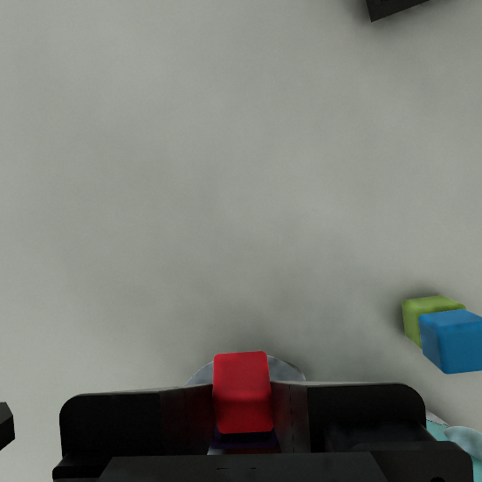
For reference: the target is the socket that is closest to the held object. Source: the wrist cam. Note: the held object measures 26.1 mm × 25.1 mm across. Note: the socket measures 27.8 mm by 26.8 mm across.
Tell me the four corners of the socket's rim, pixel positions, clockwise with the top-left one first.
(217, 388), (268, 386), (271, 441), (213, 443)
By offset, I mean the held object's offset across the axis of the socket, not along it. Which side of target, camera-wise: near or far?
Near.
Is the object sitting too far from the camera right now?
No
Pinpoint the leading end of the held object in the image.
(244, 408)
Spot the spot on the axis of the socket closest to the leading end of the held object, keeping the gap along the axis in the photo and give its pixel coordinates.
(240, 407)
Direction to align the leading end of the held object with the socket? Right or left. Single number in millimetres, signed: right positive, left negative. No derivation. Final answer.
-1.7
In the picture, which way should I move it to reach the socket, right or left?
left
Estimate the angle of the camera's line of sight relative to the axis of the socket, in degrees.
29.5
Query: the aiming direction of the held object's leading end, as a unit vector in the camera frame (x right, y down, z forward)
[0.11, 0.83, 0.54]
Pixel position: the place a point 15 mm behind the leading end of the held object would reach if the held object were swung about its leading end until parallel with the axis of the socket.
(240, 391)
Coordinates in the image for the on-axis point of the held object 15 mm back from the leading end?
(242, 388)
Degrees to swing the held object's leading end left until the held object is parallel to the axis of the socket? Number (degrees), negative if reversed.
-4.8
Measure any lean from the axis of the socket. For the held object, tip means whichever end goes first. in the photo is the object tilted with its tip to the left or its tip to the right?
left
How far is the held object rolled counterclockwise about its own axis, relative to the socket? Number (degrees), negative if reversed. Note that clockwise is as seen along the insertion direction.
3.0
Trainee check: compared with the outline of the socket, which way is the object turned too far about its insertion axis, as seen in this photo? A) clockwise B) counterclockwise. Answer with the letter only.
B
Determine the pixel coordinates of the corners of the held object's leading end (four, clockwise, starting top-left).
(219, 387), (267, 384), (273, 433), (219, 435)
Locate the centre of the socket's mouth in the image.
(242, 413)
